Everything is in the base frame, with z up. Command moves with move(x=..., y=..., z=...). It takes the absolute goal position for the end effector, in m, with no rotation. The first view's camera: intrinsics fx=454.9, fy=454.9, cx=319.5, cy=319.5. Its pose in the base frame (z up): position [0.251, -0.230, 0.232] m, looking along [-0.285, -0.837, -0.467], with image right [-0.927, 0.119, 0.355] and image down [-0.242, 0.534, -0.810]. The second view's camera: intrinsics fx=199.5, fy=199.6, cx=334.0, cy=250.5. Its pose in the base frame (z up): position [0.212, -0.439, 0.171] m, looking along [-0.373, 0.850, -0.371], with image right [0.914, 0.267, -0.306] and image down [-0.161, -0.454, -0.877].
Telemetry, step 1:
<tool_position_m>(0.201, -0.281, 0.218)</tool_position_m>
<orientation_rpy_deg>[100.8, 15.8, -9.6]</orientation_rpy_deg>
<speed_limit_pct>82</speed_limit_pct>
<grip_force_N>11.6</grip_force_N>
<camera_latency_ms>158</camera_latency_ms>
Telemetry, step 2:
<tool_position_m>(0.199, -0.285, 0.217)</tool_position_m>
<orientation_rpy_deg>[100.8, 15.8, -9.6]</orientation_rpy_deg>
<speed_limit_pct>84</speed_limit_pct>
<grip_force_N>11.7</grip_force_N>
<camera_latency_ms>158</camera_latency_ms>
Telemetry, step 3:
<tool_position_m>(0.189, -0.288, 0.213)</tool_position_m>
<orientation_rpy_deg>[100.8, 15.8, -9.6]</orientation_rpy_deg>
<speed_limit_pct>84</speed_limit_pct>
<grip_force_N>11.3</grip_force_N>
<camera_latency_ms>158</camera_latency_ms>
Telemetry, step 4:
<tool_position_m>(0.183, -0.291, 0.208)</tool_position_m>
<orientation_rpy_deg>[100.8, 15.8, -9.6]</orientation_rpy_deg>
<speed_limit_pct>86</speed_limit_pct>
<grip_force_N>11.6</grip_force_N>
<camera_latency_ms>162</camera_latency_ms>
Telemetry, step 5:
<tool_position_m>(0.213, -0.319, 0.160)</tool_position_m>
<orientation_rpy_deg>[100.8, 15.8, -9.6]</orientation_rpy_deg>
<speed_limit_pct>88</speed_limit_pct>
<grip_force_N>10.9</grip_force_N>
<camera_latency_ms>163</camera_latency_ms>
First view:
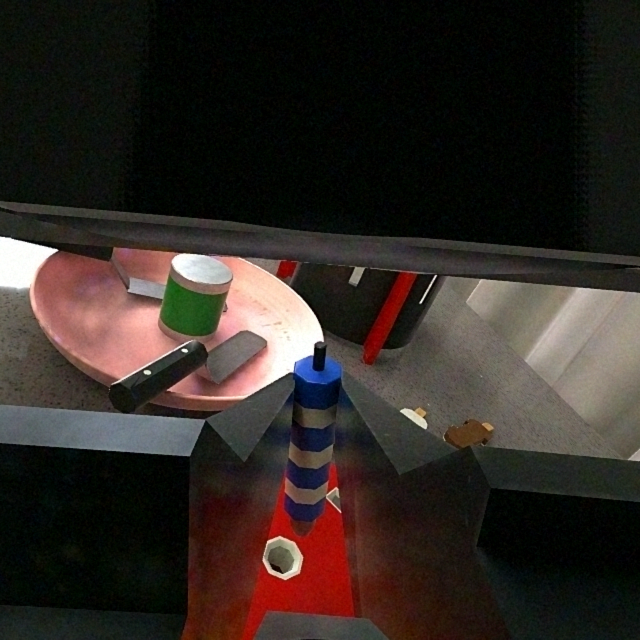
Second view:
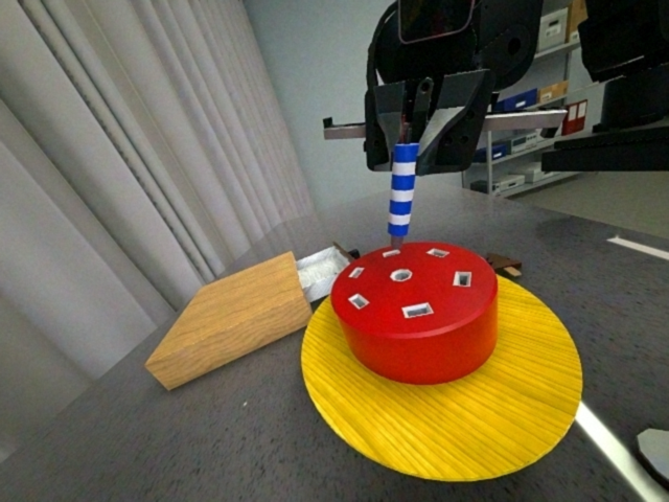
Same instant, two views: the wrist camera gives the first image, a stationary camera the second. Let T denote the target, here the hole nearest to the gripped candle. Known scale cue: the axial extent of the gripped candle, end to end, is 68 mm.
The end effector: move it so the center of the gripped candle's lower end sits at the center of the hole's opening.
move(x=0.213, y=-0.322, z=0.140)
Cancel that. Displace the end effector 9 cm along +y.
move(x=0.213, y=-0.229, z=0.160)
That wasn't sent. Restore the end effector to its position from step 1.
move(x=0.201, y=-0.281, z=0.218)
